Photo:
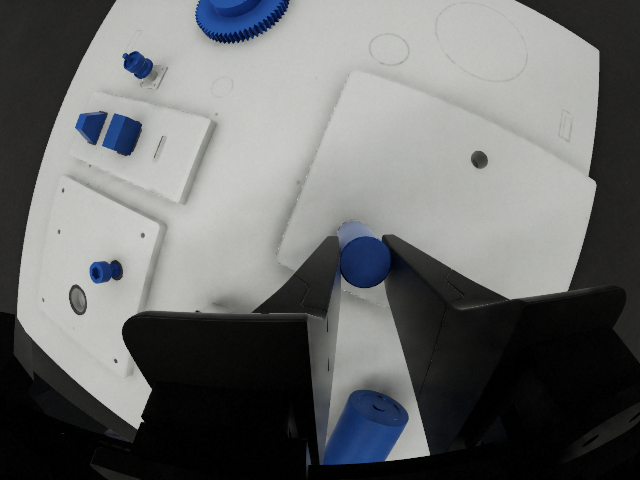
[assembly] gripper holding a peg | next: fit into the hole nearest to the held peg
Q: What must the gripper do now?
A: Tilt the peg's back end 6° left and 8° up in the image, pivoting on its leading end. Then guide it straight in.

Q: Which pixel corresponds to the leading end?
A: (353, 238)

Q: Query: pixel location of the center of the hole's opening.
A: (354, 237)

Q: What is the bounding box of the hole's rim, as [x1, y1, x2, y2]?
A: [336, 219, 372, 255]

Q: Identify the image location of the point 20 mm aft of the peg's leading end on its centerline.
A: (358, 245)

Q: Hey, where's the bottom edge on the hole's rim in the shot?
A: (354, 255)

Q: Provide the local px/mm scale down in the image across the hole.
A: 2.2

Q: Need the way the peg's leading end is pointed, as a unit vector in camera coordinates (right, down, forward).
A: [0.02, -0.15, 0.99]

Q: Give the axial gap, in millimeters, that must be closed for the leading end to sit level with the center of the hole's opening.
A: Hard to tell from nearly end-on: about 0 to 6 mm. A side view would help.

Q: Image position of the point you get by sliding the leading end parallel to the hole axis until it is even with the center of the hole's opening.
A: (354, 238)

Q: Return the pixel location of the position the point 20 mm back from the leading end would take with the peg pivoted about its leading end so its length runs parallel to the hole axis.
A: (352, 238)

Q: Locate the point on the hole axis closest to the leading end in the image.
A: (354, 237)
